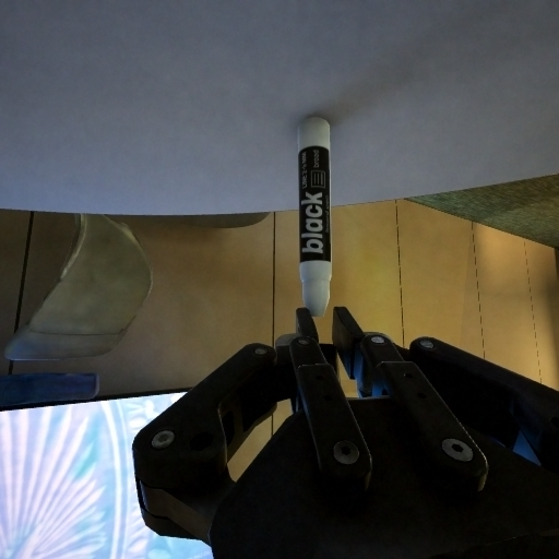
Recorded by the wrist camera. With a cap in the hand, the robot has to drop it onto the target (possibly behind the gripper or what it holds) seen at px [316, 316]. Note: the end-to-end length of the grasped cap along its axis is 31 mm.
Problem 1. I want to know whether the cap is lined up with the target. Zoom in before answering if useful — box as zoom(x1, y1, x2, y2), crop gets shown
zoom(290, 270, 400, 380)
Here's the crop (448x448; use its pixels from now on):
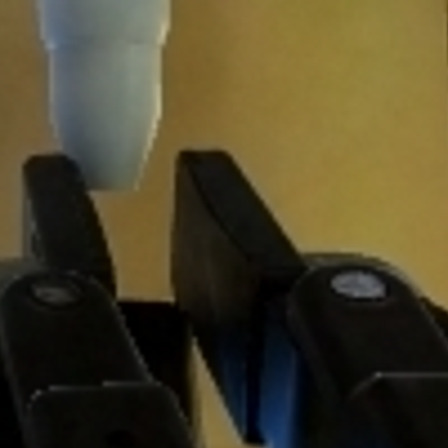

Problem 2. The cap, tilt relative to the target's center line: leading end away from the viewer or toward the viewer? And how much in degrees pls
Toward, 5°
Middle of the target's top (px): [106, 190]
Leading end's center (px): [130, 307]
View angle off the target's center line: 88°
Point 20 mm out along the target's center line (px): [108, 348]
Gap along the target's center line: 15.1 mm
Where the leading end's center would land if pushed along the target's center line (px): [128, 192]
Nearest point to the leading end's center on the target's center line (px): [108, 309]
